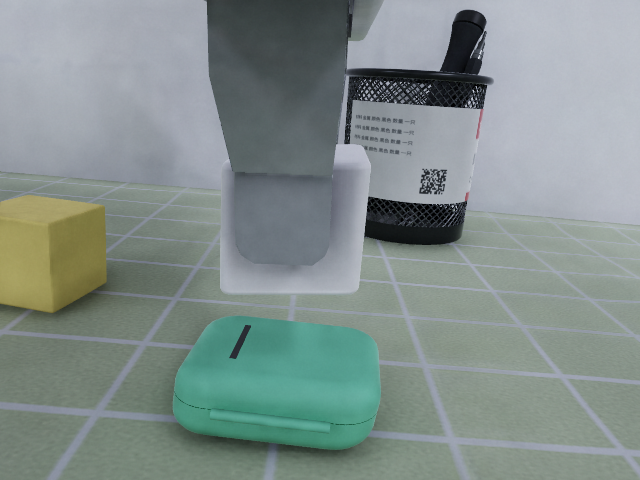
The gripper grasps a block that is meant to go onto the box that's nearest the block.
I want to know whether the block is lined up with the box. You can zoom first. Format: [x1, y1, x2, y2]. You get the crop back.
[130, 130, 480, 480]
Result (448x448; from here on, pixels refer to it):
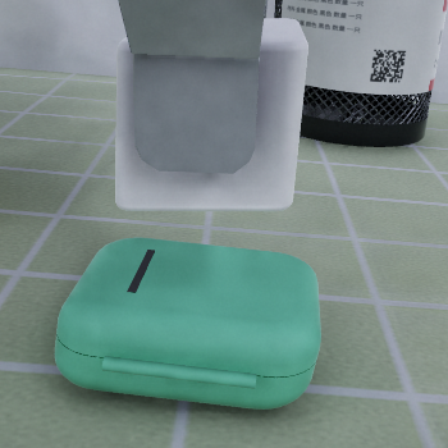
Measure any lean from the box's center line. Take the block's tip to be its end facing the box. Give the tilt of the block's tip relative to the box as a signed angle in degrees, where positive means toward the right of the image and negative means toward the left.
+5.7°
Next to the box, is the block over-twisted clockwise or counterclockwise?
counterclockwise
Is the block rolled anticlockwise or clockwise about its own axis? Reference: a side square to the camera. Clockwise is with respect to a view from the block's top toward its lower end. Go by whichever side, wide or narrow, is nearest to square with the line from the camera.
clockwise
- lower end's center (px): x=208, y=182
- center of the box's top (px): x=201, y=275
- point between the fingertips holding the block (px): x=212, y=122
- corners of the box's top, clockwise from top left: x=113, y=230, x=309, y=251, x=314, y=334, x=65, y=306
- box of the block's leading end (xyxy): [110, 155, 294, 215]
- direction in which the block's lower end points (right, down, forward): [0.01, 0.96, 0.29]
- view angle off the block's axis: 69.5°
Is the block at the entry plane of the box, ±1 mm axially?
no
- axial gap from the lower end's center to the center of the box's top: 0.021 m
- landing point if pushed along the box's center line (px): x=201, y=276
